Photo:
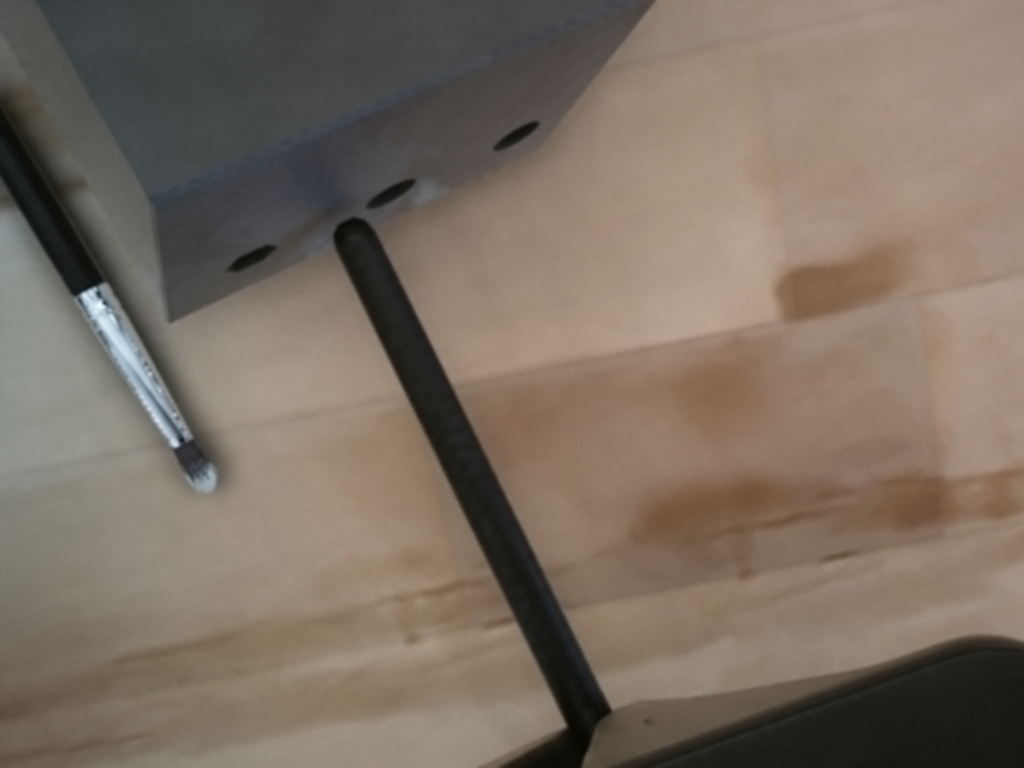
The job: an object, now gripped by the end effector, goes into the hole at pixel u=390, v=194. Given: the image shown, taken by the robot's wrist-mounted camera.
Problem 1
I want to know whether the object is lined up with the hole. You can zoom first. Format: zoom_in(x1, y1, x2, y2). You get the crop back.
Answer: zoom_in(180, 110, 530, 460)
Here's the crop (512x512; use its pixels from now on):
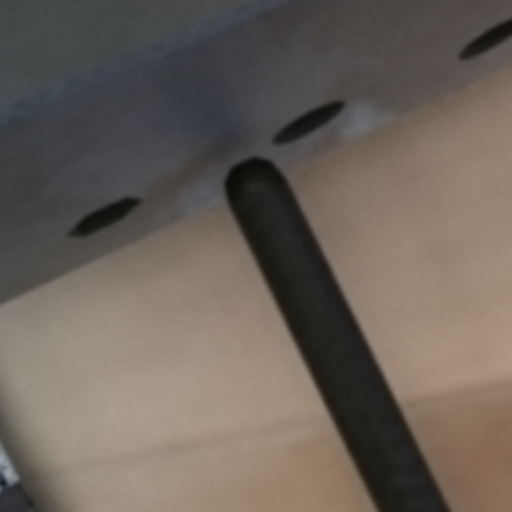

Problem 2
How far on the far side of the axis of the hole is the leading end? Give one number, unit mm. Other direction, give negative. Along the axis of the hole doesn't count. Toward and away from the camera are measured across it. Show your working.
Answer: Leading end at (242, 161), hole at (308, 123)
Gap along the axis ≈ 1.6 mm
Pushed straight in, it lands at (231, 142)
Its miss has a component of 20.6 px towards the camera
Scale that way ≈ 3.18 px/mm
Offset = 20.6 / 3.18 = 6.5 mm
So: -6.5

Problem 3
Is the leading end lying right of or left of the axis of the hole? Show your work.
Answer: Leading end at (242, 161), hole at (308, 123)
Gap along the axis ≈ 1.6 mm
Pushed straight in, it lands at (231, 142)
Its miss has a component of 76.4 px left
Scale that way ≈ 13.04 px/mm
Offset = 76.4 / 13.04 = 5.9 mm
So: Left

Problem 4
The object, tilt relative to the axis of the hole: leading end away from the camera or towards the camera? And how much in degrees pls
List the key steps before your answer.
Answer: If it were straight, the object would be seen about 77° from end-on
It's seen about 91° from end-on
Its rear end leans 91 - 77 = 14° away from the camera, so its leading end points towards the camera
So: 14° towards

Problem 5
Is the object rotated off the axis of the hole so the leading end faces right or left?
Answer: Right

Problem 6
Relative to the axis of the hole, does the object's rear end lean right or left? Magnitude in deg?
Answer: 4° left
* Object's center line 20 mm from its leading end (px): (358, 397)
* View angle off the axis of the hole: 77°
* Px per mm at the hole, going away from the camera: 3.0
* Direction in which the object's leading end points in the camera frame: [-0.41, -0.88, -0.24]
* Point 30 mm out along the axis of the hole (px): (496, 452)
